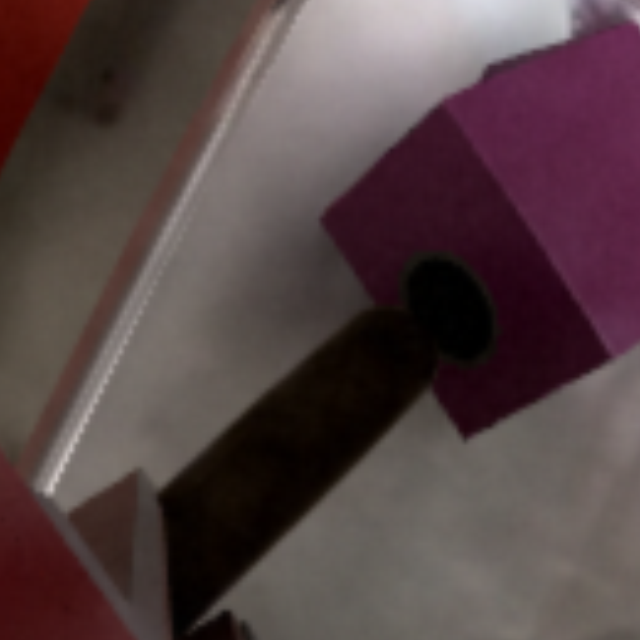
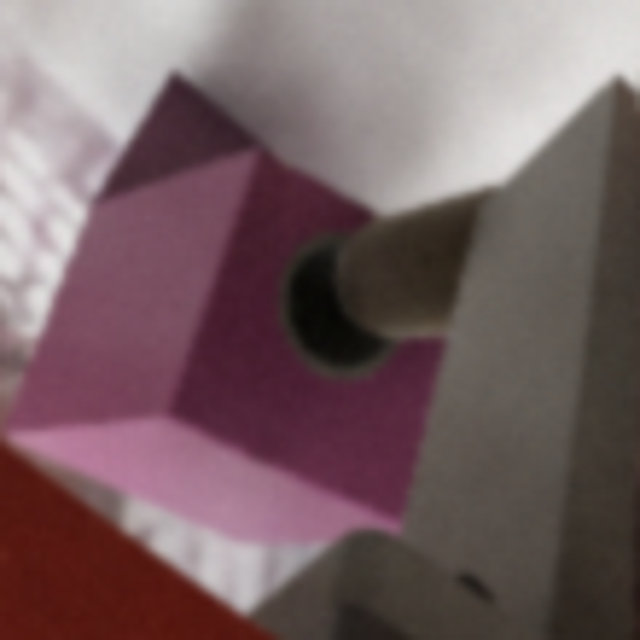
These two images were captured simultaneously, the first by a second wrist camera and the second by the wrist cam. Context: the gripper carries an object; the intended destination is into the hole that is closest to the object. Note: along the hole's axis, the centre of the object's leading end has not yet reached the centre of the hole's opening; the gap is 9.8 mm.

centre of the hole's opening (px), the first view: (448, 309)
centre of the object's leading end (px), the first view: (401, 342)
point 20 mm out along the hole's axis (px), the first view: (362, 361)
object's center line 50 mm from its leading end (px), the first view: (205, 529)
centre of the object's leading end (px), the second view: (385, 279)
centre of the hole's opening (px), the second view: (342, 305)
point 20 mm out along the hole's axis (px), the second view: (429, 287)
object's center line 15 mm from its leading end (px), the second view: (434, 269)
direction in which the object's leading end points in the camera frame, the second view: [-0.40, 0.28, 0.87]
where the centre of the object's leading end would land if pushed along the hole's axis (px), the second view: (344, 288)
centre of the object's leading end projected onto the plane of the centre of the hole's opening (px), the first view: (442, 318)
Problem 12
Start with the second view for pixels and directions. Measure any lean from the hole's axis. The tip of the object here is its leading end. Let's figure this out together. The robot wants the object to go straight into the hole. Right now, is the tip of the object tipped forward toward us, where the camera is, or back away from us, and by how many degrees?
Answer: Back away from us, 11 degrees.
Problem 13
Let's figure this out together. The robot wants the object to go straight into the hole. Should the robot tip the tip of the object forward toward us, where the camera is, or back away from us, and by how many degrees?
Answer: Forward toward us, 11 degrees.
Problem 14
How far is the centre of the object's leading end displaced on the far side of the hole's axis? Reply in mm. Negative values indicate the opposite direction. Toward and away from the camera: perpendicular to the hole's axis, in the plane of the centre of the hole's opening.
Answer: 0.8
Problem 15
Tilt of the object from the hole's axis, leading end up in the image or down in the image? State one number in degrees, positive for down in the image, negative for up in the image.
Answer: 0
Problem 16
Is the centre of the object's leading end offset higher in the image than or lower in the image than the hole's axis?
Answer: higher
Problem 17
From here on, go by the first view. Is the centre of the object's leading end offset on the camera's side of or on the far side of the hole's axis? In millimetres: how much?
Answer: far side, 2.3 mm
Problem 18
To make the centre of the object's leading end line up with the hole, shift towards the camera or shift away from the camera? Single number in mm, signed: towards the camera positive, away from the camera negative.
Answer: 2.3
